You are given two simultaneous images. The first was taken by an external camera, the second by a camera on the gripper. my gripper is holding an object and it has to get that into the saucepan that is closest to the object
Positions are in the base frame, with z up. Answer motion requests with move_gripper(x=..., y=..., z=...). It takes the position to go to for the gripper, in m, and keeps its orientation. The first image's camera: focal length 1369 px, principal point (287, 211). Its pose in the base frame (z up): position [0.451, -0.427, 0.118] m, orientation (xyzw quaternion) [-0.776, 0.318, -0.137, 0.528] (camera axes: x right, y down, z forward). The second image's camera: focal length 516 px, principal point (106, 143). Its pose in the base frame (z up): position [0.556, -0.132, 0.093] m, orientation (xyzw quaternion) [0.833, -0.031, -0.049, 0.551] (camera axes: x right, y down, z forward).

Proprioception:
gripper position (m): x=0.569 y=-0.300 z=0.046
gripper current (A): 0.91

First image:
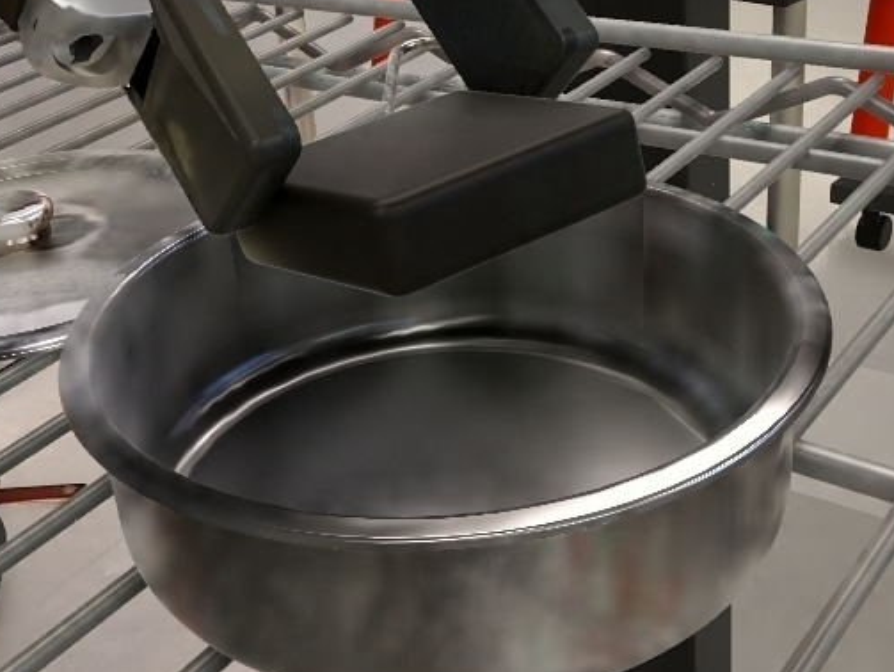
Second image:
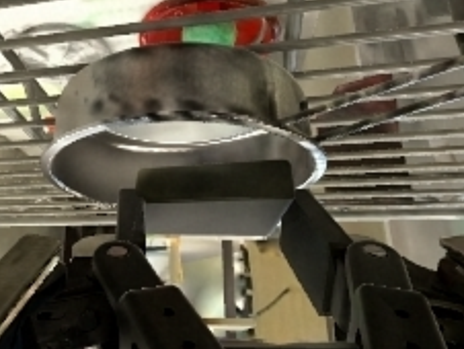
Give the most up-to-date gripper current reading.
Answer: 0.91 A
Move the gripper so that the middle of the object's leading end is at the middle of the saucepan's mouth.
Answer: move_gripper(x=0.558, y=-0.307, z=0.042)
